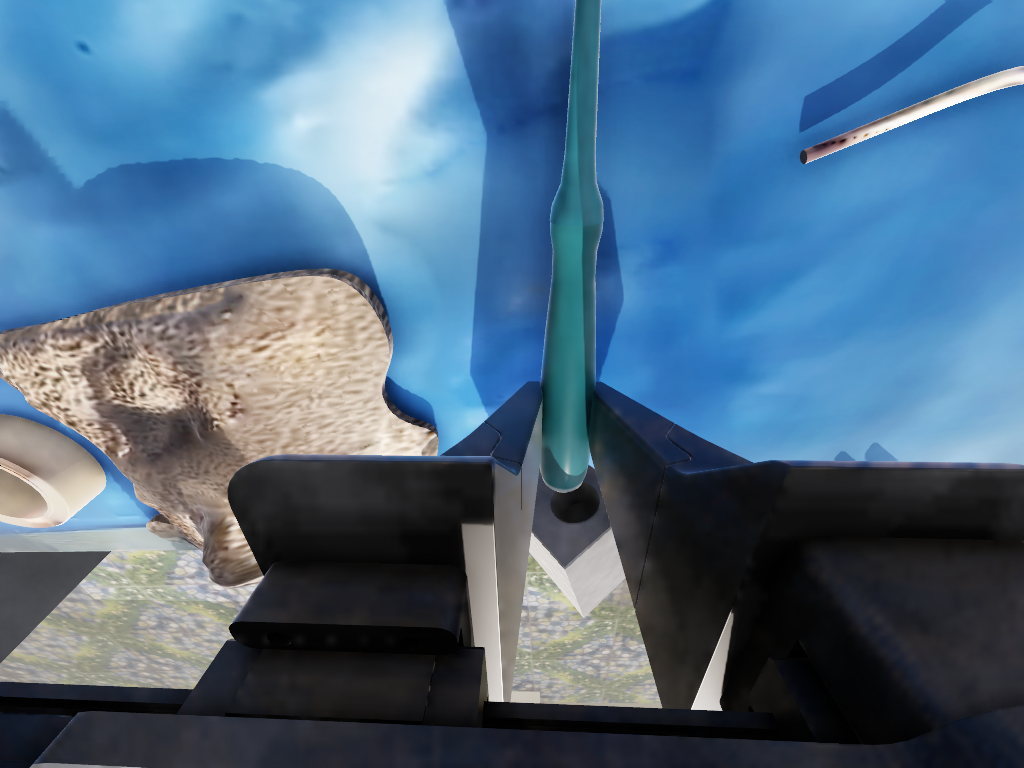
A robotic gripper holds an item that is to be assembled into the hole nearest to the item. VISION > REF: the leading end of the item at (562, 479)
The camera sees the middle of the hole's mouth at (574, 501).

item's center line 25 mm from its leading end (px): (565, 423)
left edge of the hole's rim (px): (550, 508)
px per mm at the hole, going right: 2.8
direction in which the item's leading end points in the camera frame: [0.04, 0.82, 0.57]
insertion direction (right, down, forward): [0.29, 0.80, 0.53]
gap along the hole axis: 12.5 mm
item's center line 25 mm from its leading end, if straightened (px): (544, 424)
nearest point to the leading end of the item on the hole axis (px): (567, 478)
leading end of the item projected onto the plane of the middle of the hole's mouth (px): (570, 503)
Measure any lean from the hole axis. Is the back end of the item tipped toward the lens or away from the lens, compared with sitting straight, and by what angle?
Toward the lens, 3°
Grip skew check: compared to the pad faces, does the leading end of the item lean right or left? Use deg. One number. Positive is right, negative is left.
1
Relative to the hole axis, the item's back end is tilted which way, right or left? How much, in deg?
14° right
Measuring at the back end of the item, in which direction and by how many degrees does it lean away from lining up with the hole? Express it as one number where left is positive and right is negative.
-14°
